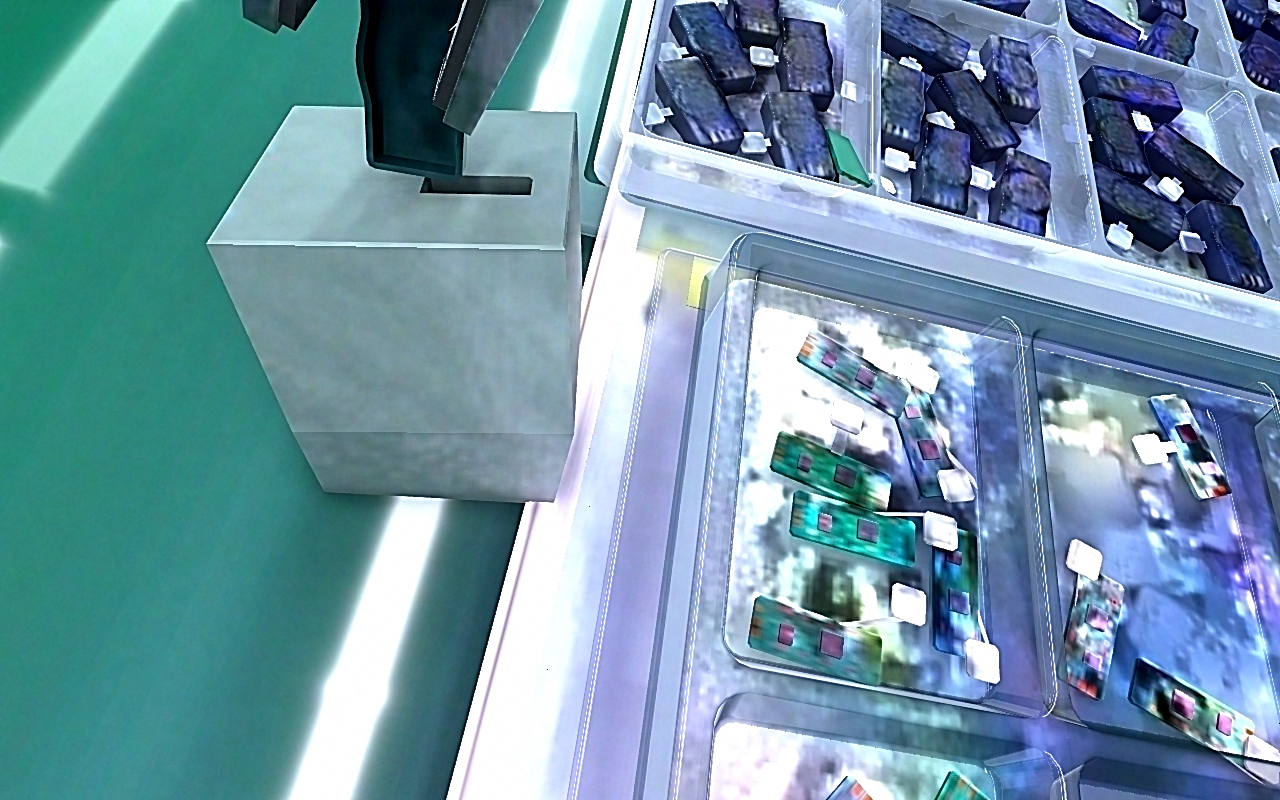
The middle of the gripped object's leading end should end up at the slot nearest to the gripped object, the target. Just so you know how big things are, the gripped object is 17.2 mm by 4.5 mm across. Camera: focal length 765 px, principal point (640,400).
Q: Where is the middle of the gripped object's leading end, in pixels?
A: (417,169)

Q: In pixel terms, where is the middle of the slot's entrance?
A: (477,184)

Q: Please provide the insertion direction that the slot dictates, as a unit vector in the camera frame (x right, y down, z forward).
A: [-0.03, 0.69, 0.73]

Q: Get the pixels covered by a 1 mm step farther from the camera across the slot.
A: 3.1

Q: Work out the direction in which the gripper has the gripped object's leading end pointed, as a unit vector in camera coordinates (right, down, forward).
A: [-0.19, 0.75, 0.63]

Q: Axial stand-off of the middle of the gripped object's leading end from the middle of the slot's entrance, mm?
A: 3.8 mm

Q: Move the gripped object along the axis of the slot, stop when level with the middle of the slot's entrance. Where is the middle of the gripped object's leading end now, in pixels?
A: (421,189)

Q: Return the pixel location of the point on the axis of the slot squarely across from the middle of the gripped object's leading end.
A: (474,164)

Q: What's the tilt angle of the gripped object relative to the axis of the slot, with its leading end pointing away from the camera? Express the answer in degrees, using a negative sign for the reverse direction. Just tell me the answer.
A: -4

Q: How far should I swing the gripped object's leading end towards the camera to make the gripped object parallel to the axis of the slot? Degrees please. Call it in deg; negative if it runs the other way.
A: -4

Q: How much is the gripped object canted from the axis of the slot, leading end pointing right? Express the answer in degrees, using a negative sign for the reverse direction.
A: -11
